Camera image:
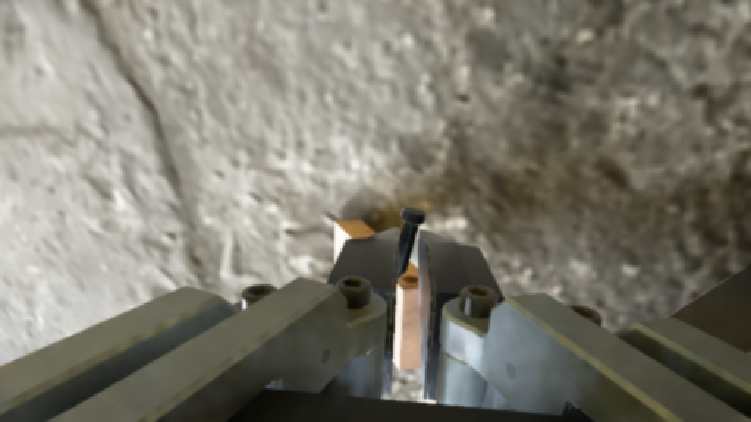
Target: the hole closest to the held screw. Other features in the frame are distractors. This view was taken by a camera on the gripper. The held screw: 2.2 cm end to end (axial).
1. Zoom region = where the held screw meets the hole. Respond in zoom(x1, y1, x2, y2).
zoom(300, 170, 450, 320)
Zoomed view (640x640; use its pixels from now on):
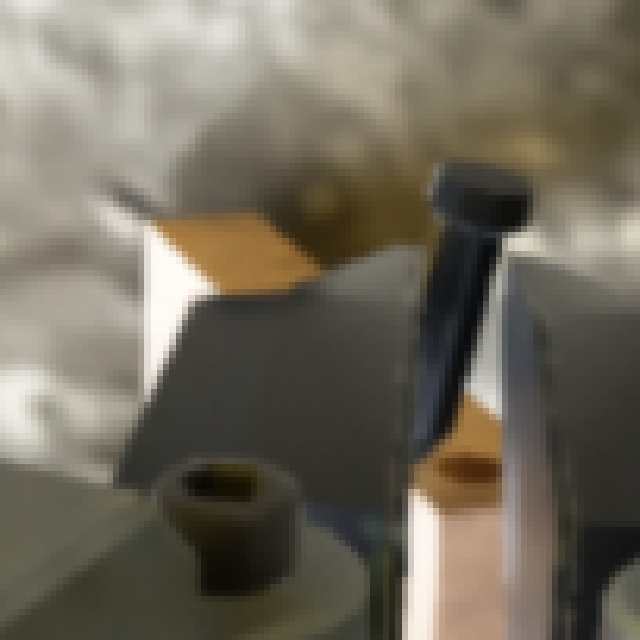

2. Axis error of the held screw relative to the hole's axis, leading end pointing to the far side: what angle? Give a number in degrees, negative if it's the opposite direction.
+0.2

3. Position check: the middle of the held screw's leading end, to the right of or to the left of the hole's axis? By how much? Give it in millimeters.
Left, 4.2 mm

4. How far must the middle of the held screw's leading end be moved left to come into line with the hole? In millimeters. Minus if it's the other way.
-4.2

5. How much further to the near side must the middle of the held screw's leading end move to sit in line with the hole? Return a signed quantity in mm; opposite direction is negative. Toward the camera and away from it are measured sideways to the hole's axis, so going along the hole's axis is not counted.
-9.7

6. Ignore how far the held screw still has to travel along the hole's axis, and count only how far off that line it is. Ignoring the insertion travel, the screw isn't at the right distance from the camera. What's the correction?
Move it farther from the camera.

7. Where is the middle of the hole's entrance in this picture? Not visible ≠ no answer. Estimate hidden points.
[469, 468]

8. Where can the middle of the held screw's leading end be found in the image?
[413, 461]

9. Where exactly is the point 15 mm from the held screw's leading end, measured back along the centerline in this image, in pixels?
[462, 271]

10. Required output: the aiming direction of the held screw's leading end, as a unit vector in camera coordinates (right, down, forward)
[-0.21, 0.93, 0.30]

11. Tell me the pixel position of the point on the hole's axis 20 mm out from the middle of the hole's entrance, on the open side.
[482, 223]

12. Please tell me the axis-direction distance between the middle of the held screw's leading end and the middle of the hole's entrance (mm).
4.9 mm

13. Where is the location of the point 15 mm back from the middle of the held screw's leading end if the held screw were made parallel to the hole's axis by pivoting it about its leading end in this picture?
[422, 264]

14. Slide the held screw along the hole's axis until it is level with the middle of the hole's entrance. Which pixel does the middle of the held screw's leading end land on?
[411, 523]

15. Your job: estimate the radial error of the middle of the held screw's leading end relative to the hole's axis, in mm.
10.5 mm
